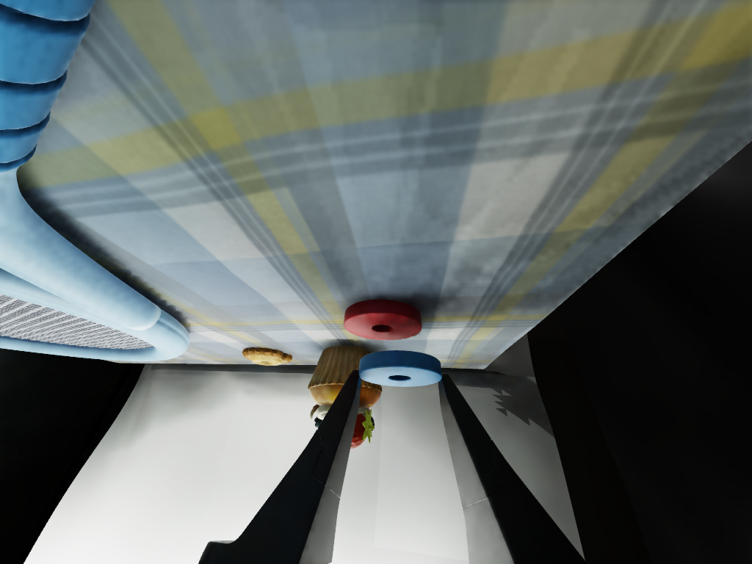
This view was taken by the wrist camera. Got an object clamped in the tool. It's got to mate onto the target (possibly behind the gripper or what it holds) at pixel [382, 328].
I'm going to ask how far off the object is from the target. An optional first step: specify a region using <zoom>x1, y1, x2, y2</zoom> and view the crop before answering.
<zoom>290, 260, 480, 450</zoom>
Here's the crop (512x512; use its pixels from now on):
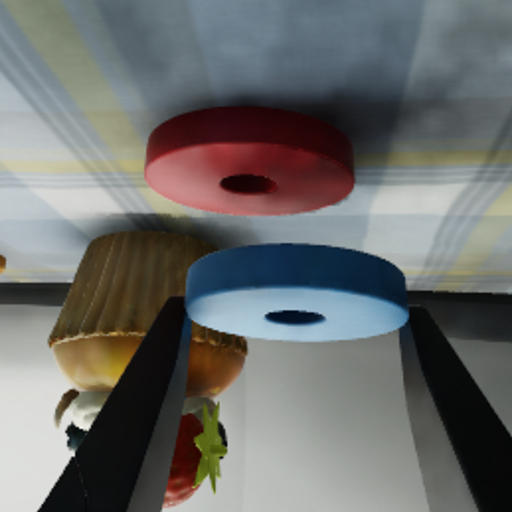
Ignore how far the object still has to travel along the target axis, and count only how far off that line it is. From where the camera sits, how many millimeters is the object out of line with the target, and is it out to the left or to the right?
10 mm, to the right
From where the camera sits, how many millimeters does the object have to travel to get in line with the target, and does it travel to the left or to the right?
10 mm, to the left
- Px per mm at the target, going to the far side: 1.6
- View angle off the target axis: 71 degrees
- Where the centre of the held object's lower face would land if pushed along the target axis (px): (294, 198)
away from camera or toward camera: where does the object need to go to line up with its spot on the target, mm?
toward camera, 8 mm
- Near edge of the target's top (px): (245, 143)
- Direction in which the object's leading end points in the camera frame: [0.05, -0.82, 0.57]
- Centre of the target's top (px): (248, 185)
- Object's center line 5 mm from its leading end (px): (294, 303)
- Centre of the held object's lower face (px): (294, 278)
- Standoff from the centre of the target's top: 17 mm
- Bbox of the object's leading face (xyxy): [187, 242, 405, 305]
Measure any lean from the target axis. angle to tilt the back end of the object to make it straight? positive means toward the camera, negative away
-4°
